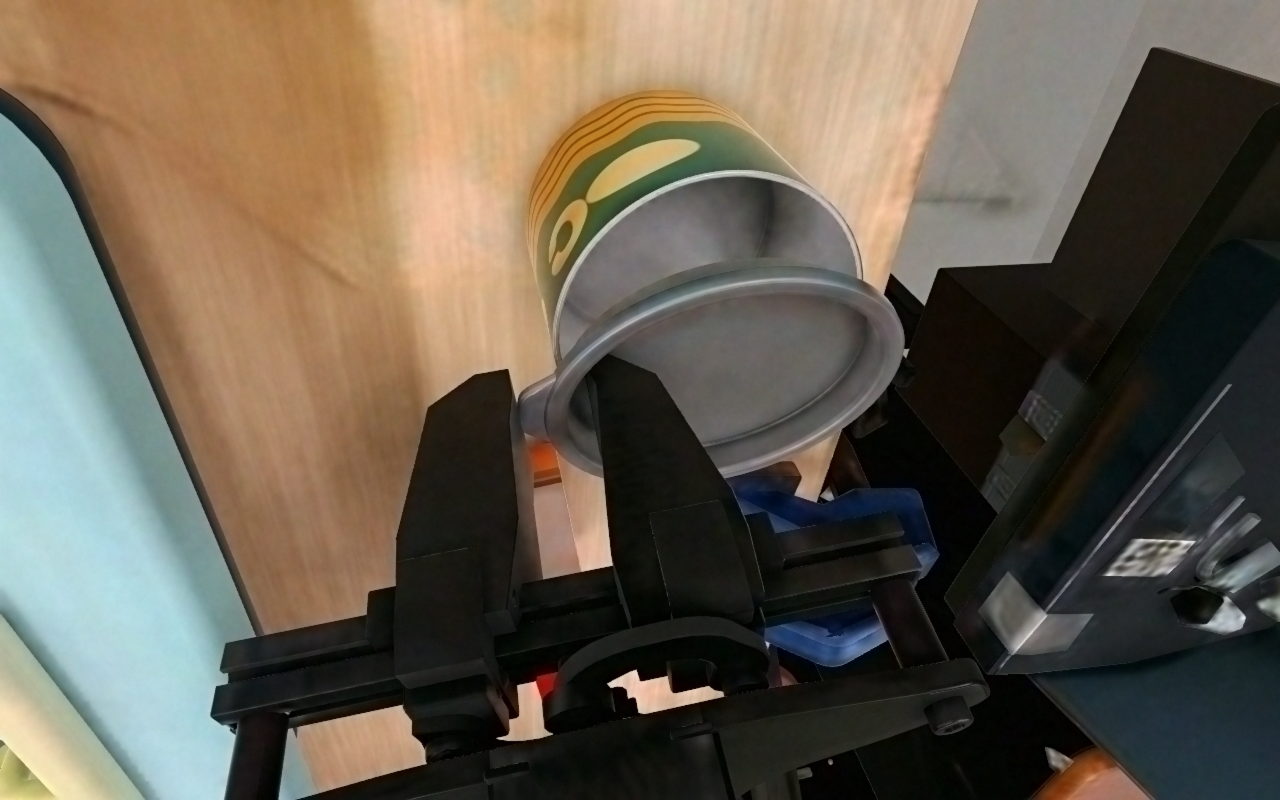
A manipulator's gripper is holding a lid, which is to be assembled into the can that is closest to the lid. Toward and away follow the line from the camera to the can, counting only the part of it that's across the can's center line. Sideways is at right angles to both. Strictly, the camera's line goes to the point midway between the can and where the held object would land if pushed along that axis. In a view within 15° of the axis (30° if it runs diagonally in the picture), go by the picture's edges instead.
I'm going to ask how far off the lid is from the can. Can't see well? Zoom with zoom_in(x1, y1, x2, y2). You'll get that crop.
zoom_in(380, 30, 1020, 670)
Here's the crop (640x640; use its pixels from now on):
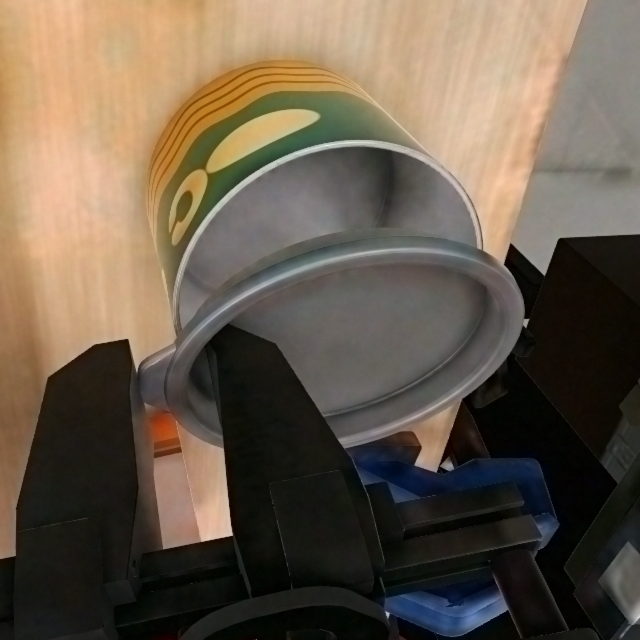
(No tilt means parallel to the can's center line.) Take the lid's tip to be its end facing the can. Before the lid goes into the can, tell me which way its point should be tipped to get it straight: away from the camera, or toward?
Away
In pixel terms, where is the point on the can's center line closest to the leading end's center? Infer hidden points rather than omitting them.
(348, 324)
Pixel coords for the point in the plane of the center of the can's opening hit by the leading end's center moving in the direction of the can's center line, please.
(319, 306)
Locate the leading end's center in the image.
(334, 334)
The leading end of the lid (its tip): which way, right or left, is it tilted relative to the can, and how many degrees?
Right, 10°
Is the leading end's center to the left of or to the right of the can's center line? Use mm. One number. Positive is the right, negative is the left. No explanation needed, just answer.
-3.1
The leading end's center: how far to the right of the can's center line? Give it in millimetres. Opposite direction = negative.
-3.1
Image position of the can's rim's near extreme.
(265, 172)
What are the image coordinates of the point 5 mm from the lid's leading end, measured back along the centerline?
(340, 355)
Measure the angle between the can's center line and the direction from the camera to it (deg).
38
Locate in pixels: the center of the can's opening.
(332, 297)
